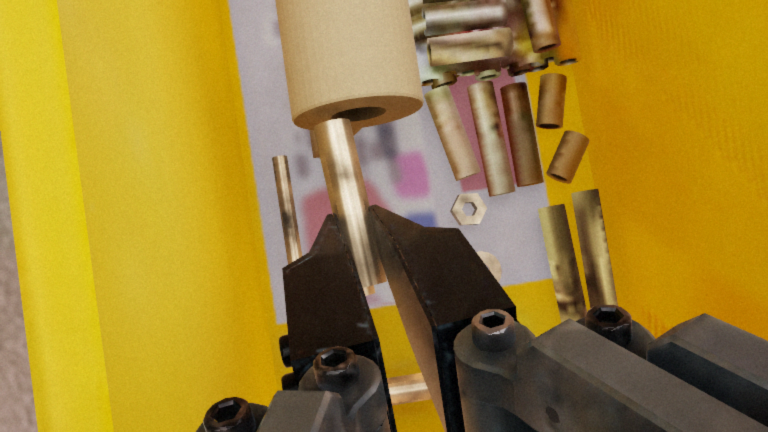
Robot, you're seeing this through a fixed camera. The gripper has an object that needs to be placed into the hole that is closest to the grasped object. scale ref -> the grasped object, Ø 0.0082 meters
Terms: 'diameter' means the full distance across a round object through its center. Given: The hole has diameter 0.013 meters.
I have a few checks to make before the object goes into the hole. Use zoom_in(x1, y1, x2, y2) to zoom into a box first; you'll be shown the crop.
zoom_in(230, 50, 430, 250)
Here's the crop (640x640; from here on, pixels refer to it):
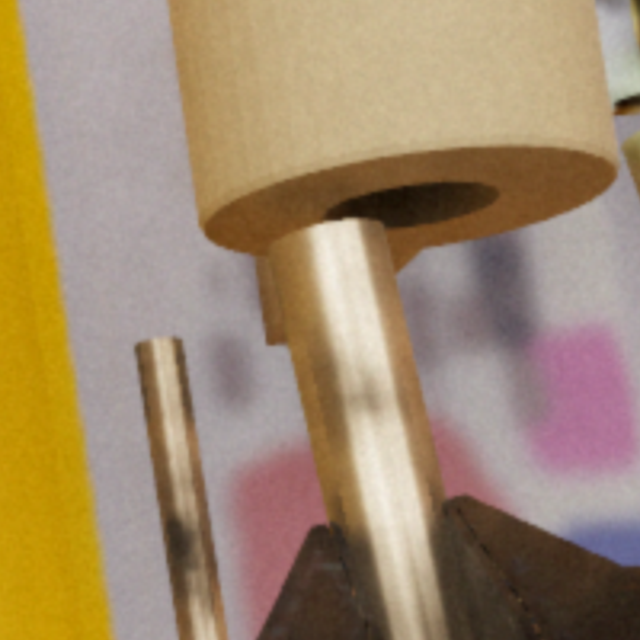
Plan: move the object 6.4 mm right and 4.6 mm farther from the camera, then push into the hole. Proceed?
No. Swing the object's tail end 5° left, pivoting on its leading end. Then make that move, and guide it straight in.
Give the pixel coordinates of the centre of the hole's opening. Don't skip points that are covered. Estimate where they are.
(411, 206)
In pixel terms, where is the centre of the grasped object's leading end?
(325, 237)
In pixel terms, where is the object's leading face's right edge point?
(383, 224)
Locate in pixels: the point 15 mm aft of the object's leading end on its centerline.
(372, 444)
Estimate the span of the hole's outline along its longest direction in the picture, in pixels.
182
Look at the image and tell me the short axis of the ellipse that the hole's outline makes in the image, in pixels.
42
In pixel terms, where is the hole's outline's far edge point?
(412, 226)
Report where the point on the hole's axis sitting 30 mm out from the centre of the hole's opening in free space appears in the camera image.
(471, 615)
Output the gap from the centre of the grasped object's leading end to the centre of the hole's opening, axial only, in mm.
2.4
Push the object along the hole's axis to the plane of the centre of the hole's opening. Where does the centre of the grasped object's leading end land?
(320, 204)
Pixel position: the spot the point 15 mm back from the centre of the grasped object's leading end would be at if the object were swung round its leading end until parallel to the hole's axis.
(355, 448)
